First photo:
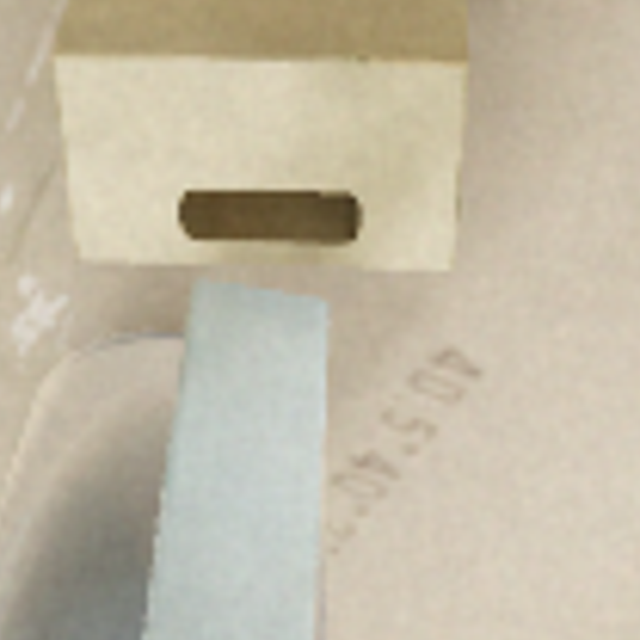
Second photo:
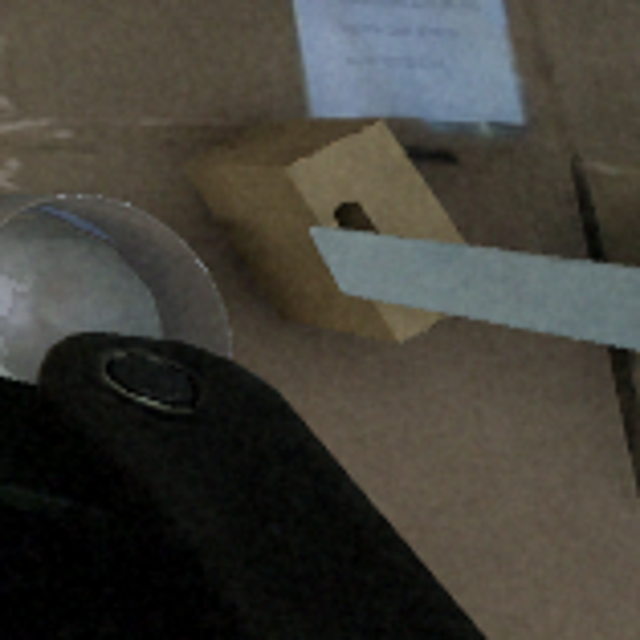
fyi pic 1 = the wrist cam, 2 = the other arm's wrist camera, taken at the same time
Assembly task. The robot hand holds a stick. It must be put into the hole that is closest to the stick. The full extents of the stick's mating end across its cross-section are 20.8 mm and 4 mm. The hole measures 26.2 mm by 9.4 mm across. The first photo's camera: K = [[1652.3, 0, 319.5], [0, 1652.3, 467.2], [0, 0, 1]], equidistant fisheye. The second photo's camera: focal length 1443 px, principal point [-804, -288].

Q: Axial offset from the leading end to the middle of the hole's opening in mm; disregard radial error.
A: 2 mm
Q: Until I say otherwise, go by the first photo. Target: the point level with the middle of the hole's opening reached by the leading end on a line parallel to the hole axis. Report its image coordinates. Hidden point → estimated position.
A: [261, 289]
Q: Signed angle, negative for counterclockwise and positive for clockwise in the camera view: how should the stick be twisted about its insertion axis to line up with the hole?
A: -7°
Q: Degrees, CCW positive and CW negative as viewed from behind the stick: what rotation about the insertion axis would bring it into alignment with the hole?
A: 7°
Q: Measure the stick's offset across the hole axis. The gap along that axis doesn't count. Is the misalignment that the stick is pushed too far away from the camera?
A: Yes
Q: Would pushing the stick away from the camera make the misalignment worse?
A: Yes
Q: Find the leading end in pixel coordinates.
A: [260, 296]
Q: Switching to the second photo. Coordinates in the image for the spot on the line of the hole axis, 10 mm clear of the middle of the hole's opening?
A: [392, 247]
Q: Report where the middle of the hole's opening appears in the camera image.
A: [369, 244]
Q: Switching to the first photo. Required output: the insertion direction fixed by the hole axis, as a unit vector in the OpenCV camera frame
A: [0.04, -0.72, 0.69]
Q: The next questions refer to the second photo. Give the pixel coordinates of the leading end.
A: [330, 259]
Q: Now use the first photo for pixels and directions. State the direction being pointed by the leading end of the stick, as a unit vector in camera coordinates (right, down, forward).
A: [0.05, -0.74, 0.68]
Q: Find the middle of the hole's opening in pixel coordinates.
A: [269, 216]
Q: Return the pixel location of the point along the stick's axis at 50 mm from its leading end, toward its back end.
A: [231, 560]
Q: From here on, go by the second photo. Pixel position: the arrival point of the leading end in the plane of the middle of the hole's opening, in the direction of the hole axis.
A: [327, 259]
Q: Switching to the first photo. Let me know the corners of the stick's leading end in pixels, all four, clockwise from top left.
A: [193, 277], [330, 295], [326, 315], [191, 297]
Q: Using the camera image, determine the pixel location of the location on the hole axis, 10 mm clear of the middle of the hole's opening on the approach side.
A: [264, 260]
